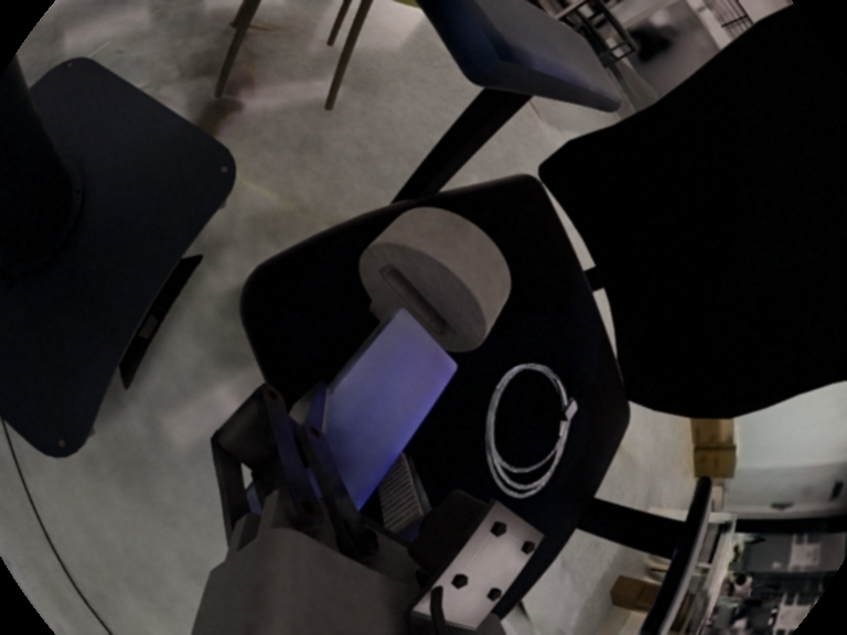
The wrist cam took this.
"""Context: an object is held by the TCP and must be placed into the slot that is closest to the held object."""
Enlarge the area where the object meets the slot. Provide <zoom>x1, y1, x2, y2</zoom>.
<zoom>210, 260, 550, 600</zoom>
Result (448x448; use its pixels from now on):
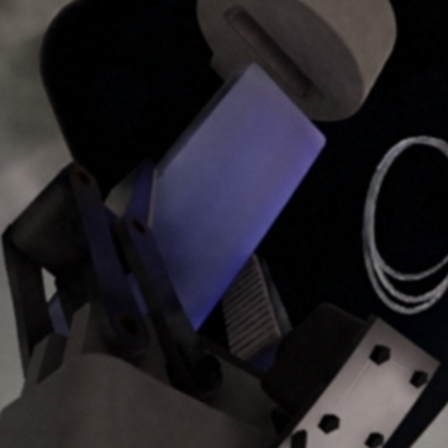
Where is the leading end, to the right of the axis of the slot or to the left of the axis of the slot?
Right
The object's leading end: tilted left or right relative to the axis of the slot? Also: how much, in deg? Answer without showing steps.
Right, 1.5 deg
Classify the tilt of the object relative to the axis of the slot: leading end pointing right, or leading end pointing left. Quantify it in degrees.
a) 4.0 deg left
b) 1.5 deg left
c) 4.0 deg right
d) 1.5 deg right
d
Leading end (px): [286, 101]
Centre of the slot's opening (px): [274, 57]
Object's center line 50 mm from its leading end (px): [226, 182]
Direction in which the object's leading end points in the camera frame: [0.54, -0.69, 0.48]
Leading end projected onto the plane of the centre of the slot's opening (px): [303, 76]
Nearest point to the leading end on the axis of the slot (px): [256, 81]
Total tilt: 1.6 deg
